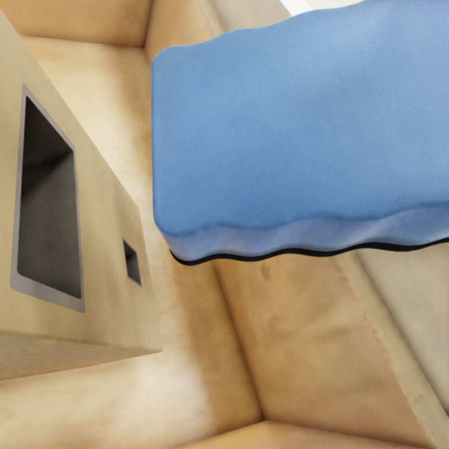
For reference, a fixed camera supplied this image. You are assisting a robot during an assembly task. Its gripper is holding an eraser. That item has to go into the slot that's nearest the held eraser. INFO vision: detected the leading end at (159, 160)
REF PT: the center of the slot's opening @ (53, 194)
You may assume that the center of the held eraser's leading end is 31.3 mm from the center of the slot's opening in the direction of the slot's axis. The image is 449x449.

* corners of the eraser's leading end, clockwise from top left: (148, 55), (164, 118), (169, 259), (149, 229)
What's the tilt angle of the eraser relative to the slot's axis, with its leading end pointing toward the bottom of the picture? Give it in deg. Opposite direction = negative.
-10
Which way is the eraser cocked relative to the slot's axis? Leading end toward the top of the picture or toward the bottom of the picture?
up
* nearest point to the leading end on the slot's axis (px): (158, 158)
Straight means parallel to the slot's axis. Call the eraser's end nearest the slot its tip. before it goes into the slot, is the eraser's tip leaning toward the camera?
no
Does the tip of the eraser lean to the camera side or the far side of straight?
It leans to the far side, by 5°.
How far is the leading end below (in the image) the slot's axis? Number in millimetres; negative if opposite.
0.5
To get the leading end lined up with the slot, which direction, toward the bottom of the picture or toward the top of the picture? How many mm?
0.5 mm up
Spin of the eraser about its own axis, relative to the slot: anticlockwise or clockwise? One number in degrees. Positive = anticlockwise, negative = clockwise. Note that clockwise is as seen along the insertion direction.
4
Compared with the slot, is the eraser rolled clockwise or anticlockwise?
anticlockwise
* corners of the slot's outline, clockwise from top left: (26, 93), (73, 151), (81, 299), (16, 275)
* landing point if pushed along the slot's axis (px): (54, 196)
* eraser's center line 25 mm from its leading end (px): (260, 143)
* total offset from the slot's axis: 0.6 mm
